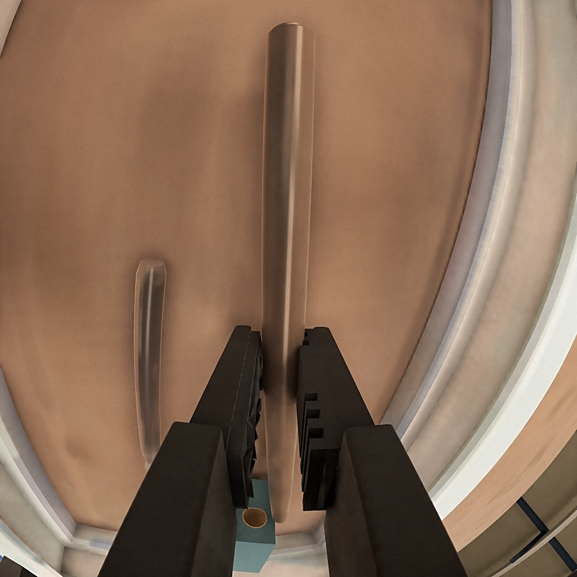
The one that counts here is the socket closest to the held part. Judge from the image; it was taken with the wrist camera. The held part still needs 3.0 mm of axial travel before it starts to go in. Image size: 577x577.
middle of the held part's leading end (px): (279,518)
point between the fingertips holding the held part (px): (281,357)
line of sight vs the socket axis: 28 degrees
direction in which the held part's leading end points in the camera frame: [-0.03, 0.95, 0.32]
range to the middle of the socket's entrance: 12.6 cm
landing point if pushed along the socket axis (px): (278,521)
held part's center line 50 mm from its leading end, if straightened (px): (316,436)

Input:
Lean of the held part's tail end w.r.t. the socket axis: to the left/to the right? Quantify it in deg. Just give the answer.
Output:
left, 11 degrees
